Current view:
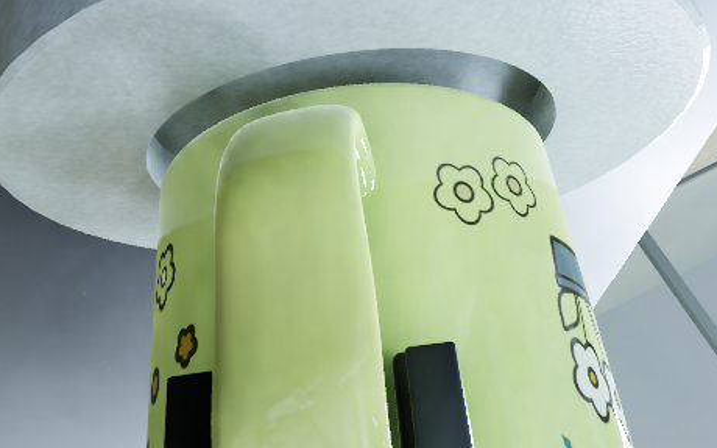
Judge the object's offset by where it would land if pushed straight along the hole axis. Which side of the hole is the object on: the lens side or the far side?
the far side

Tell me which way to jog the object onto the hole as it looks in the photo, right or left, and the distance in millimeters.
Right, 0.8 millimeters

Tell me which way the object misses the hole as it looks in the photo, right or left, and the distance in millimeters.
Left, 0.8 millimeters

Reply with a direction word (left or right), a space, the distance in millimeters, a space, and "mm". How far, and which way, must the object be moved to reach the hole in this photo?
right 0.8 mm

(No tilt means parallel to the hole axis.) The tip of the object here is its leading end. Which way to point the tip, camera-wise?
Toward the camera.

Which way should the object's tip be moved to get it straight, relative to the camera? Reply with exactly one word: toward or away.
toward

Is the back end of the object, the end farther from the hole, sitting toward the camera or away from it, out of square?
Toward the camera
